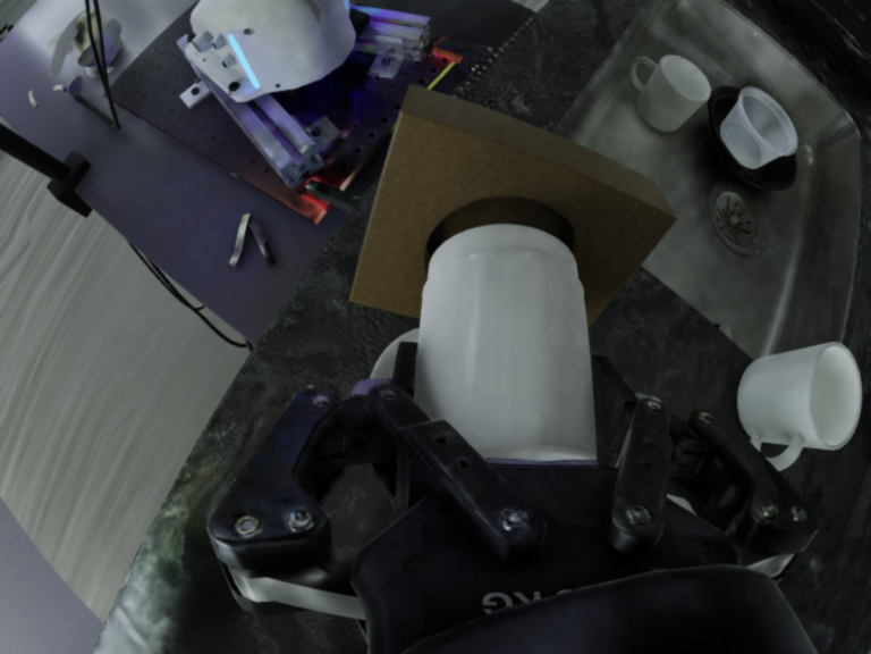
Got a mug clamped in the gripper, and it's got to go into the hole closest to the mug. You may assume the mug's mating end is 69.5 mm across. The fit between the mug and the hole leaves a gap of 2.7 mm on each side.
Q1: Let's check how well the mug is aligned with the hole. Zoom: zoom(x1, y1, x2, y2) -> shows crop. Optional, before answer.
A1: zoom(260, 90, 740, 570)
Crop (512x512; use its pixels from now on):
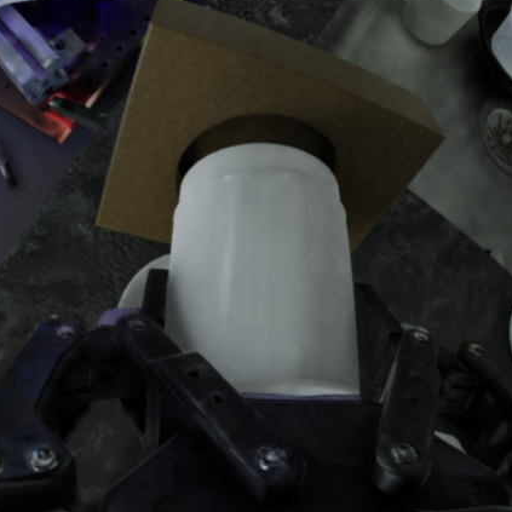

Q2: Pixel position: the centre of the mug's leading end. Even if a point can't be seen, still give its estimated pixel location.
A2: [259, 193]

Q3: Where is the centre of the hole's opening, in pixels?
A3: [259, 185]

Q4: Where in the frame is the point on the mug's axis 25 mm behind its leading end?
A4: [260, 245]

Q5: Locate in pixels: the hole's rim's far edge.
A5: [264, 241]

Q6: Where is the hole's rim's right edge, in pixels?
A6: [342, 178]

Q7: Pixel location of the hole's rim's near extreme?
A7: [252, 113]

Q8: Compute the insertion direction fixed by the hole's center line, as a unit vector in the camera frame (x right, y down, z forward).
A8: [0.05, -0.76, 0.65]

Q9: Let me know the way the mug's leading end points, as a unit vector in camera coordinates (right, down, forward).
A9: [0.07, -0.88, 0.47]

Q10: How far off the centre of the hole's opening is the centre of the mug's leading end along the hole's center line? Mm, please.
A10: 10.2 mm

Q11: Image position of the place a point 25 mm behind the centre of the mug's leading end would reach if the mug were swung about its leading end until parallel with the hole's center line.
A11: [263, 237]

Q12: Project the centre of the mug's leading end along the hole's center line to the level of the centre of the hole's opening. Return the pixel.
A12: [258, 178]

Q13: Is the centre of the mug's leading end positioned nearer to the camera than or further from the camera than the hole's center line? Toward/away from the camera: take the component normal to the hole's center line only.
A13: nearer

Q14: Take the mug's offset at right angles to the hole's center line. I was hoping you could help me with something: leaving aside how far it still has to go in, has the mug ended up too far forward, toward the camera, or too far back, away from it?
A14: forward

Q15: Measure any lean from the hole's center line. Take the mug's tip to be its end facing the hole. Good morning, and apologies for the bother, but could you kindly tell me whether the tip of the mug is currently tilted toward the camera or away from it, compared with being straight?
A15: Toward

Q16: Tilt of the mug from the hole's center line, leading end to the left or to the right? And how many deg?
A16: right, 4°
